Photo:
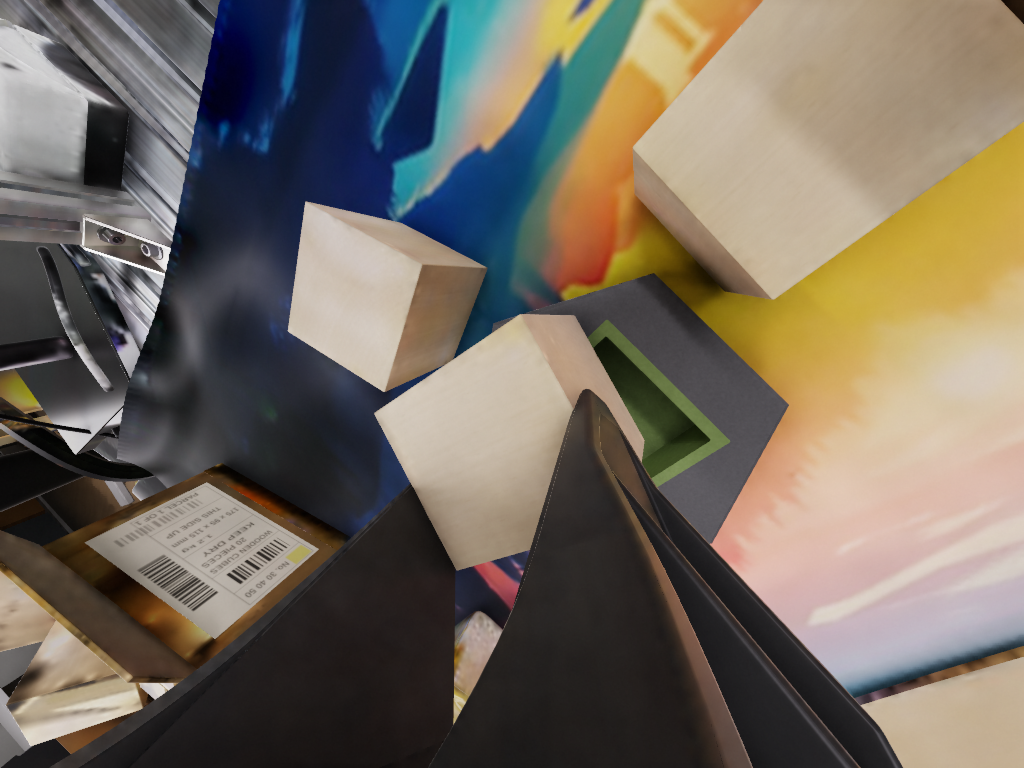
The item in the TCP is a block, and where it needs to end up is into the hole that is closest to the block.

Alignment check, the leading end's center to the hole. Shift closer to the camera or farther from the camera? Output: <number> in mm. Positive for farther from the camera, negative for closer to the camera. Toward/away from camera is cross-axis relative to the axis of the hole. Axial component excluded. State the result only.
2
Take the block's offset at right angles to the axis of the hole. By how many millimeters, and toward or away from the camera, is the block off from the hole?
2 mm toward the camera.
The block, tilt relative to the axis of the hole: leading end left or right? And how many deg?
right, 6 deg
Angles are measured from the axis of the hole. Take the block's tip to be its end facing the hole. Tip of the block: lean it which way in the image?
Left
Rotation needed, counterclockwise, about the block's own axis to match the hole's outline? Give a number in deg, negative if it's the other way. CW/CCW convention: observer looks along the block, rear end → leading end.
14
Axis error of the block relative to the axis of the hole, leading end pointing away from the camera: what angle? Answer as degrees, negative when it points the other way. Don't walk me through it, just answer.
4
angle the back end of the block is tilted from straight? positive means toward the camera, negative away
+4°
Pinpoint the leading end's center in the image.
[546, 408]
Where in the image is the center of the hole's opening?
[600, 432]
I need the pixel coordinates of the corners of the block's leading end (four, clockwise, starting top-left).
[466, 382], [574, 314], [645, 440], [523, 488]
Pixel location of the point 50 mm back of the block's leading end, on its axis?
[496, 449]
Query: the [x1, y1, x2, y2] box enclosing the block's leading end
[466, 314, 645, 488]
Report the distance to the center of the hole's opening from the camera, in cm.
15.3 cm
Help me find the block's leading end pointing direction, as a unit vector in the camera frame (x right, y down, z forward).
[0.40, -0.18, 0.90]
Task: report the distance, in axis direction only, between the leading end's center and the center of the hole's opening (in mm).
5 mm
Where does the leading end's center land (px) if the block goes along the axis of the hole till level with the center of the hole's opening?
[549, 404]
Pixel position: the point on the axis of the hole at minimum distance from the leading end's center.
[599, 437]
